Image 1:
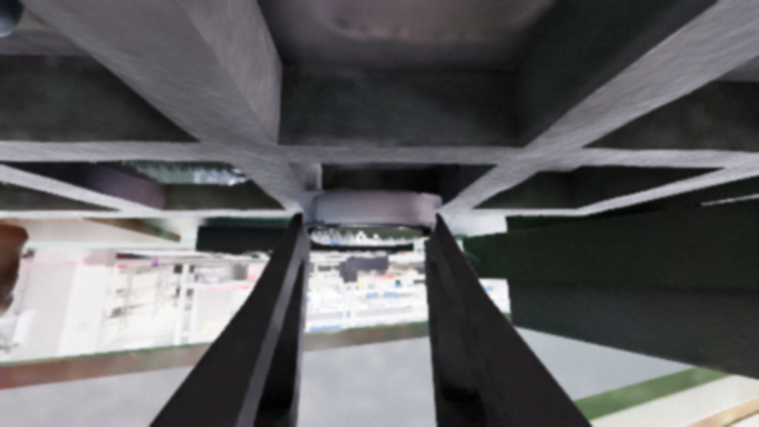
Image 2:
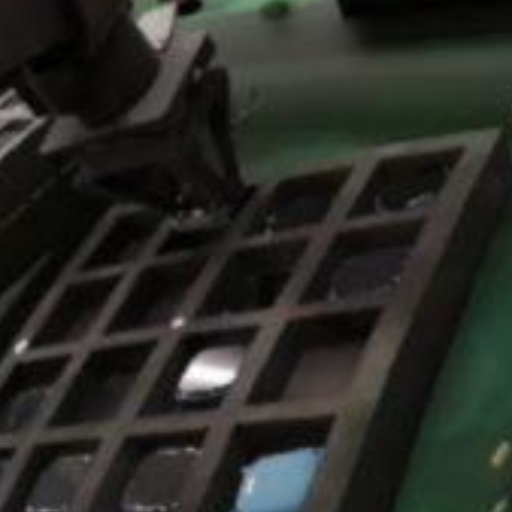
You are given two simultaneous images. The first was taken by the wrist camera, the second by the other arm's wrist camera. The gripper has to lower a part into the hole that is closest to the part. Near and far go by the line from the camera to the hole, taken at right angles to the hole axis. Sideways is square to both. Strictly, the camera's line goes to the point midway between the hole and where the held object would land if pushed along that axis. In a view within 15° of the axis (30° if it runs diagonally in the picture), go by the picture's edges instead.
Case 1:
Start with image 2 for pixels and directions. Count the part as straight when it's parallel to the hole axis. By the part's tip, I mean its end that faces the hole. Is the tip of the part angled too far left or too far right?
Too far right
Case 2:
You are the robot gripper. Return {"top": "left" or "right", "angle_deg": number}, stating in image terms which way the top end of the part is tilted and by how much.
{"top": "left", "angle_deg": 3}
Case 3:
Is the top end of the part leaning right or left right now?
Left
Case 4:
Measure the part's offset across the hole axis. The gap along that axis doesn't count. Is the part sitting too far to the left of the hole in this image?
No
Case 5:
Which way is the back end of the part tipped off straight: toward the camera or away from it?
The back end is tipped toward the camera.
